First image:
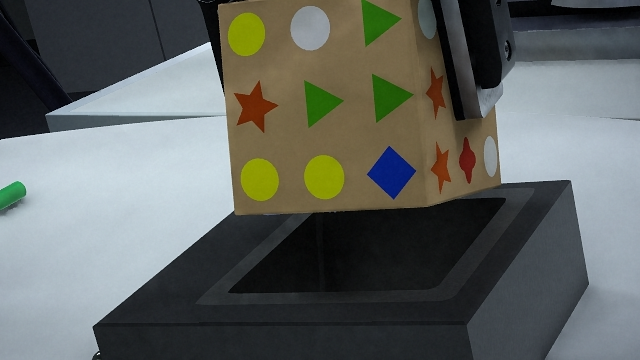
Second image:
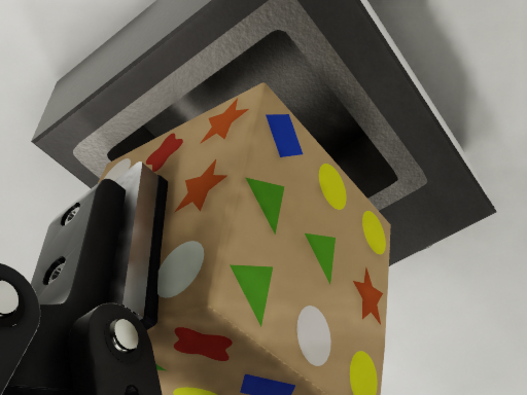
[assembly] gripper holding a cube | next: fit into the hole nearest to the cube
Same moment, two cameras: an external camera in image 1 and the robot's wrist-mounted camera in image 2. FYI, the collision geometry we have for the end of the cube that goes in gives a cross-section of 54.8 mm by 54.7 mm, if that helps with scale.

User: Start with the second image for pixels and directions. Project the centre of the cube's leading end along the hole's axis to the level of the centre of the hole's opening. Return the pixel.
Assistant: (246, 166)
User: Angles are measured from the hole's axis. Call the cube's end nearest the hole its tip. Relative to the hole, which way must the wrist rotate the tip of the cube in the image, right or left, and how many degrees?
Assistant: Left, 13 degrees
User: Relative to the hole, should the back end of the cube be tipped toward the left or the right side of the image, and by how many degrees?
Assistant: Toward the right side, 13 degrees
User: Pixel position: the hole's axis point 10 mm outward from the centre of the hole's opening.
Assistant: (258, 190)
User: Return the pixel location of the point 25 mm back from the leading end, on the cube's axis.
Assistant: (228, 272)
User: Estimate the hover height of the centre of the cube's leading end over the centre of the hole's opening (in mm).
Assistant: 10.7
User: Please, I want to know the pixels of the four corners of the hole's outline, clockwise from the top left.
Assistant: (101, 154), (282, 24), (400, 179), (238, 270)
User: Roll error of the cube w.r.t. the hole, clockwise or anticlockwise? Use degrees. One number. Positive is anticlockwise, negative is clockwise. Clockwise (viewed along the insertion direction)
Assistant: 1
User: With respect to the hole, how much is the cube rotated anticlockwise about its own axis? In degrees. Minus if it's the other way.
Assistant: 1
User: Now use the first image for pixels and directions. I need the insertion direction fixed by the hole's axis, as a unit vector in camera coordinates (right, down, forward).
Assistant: [0.22, 0.93, 0.30]
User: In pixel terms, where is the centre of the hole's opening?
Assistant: (371, 243)
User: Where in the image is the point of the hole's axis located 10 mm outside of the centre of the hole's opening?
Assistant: (363, 209)
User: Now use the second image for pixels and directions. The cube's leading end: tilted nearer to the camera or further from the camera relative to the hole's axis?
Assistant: Nearer
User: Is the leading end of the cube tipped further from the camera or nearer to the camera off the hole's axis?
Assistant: Nearer
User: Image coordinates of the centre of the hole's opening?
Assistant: (256, 167)
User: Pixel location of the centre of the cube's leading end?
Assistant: (247, 191)
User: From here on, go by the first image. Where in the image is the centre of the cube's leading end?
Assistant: (373, 203)
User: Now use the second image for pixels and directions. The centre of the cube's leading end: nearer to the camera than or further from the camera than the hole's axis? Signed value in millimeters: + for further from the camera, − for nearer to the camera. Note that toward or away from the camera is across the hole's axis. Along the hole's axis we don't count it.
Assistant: -0.8
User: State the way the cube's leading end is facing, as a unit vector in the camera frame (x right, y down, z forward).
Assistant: [0.16, -0.76, 0.63]
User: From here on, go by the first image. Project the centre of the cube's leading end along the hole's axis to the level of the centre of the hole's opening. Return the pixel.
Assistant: (381, 240)
